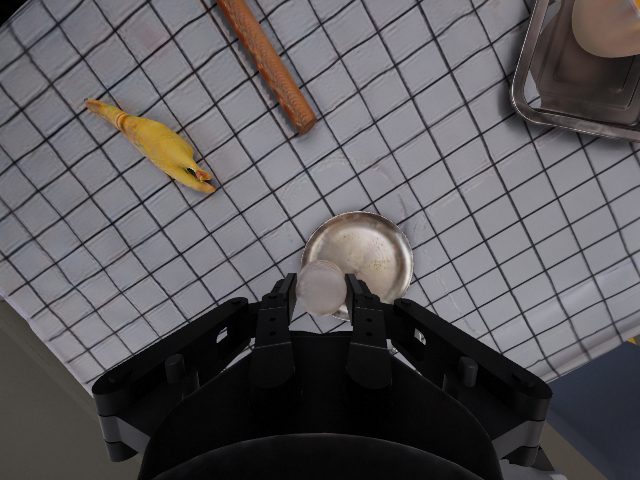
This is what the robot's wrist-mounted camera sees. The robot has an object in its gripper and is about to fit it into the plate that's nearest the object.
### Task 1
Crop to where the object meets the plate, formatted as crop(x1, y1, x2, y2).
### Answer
crop(210, 40, 520, 350)
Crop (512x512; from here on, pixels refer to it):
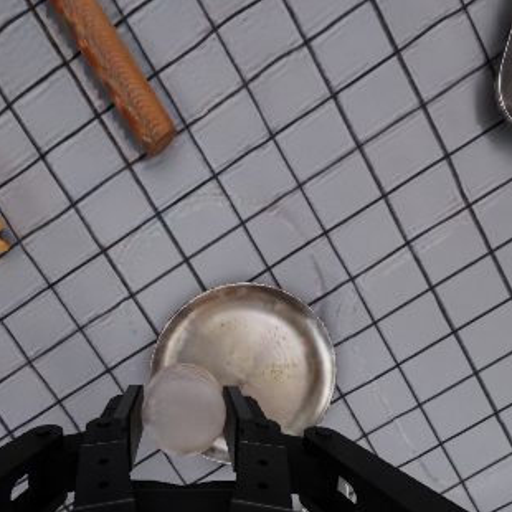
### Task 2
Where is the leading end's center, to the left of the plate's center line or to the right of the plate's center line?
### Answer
Left
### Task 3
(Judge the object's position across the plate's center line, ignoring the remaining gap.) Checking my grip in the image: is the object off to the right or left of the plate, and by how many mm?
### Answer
Left, 38.3 mm
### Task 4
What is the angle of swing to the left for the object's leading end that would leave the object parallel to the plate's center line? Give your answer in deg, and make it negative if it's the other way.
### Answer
+1
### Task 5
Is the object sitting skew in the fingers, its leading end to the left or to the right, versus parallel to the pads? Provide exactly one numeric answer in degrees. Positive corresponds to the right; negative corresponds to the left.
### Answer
0
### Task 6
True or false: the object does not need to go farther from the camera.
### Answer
False
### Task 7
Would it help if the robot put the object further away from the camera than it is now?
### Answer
Yes
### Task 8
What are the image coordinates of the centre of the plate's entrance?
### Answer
(244, 377)
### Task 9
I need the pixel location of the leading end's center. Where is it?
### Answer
(183, 400)
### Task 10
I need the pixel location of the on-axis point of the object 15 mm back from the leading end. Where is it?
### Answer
(183, 414)
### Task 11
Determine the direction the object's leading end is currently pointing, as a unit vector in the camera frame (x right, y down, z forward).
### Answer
[0.01, -0.19, 0.98]
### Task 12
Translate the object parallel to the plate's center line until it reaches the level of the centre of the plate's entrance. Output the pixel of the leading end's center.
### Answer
(183, 361)
